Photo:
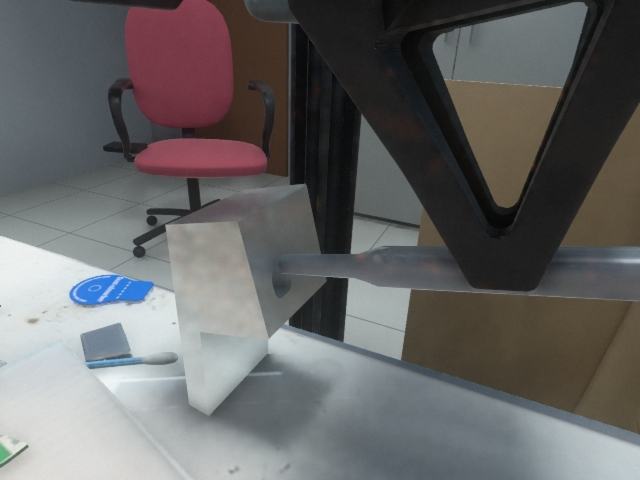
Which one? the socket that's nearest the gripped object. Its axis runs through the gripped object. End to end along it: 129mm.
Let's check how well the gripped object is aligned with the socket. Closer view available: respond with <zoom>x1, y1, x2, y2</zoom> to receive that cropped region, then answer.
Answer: <zoom>240, 210, 380, 350</zoom>
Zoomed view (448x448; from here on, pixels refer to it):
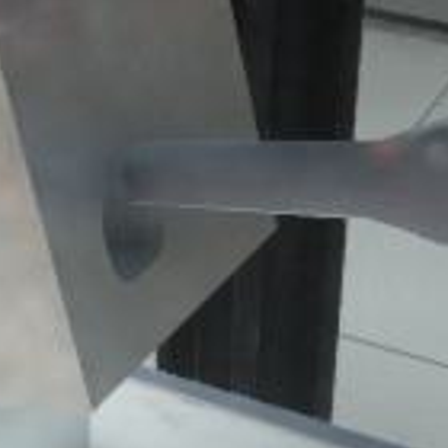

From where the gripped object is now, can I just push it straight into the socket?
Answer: Not yet. Shift the gripped object 5 mm toward the bottom of the picture and 2 mm away from the viewer. Then push it straight in.
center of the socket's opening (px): (134, 226)
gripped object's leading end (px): (133, 172)
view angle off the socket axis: 55 deg
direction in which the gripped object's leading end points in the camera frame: [-0.88, 0.00, 0.47]
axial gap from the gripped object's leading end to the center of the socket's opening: 1 mm
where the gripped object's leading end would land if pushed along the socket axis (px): (124, 172)
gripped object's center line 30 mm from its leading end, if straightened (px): (411, 175)
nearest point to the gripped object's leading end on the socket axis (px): (143, 227)
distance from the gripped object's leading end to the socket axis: 6 mm
